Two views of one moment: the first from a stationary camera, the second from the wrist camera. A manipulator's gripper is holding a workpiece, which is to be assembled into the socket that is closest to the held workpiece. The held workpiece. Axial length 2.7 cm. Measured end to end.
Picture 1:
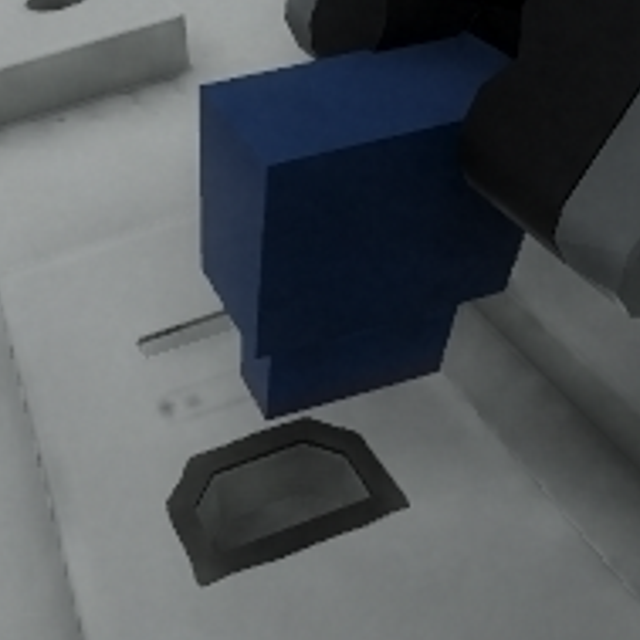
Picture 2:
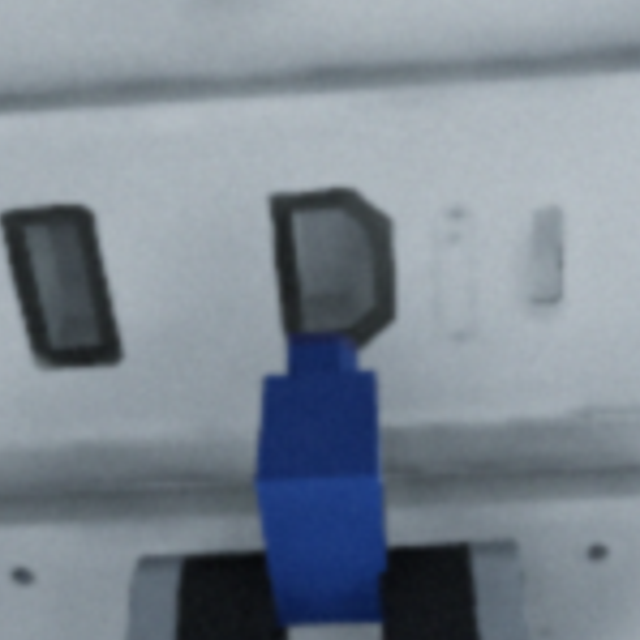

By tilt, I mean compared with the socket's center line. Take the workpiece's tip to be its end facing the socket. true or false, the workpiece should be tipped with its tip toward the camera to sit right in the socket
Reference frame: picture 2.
false
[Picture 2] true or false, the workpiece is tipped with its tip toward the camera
true
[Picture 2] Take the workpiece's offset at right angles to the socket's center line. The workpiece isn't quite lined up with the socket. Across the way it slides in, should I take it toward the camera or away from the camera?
toward
